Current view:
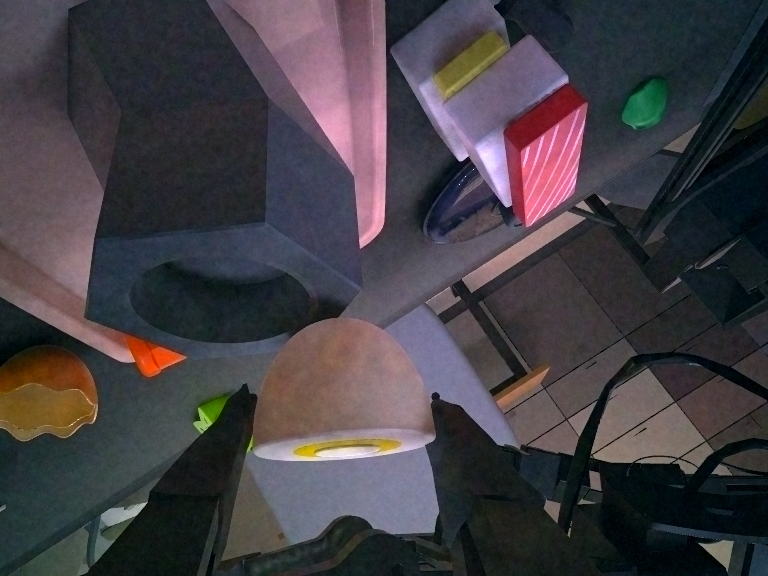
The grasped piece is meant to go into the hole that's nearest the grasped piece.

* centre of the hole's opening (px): [223, 305]
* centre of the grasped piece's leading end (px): [338, 322]
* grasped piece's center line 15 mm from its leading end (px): [341, 385]
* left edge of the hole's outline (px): [131, 305]
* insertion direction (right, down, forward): [-0.09, -0.85, 0.51]
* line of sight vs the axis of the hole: 61°
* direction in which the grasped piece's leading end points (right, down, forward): [-0.08, -0.92, 0.39]
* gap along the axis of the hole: 3.4 mm
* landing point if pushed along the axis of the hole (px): [337, 310]
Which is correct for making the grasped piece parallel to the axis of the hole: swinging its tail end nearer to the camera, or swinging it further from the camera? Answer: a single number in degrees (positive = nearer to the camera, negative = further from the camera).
+8
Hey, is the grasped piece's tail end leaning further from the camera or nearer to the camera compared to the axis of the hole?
further
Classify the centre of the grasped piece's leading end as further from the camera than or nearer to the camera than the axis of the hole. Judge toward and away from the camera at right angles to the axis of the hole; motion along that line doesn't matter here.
further
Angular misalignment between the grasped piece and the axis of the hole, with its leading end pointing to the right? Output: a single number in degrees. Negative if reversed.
-1
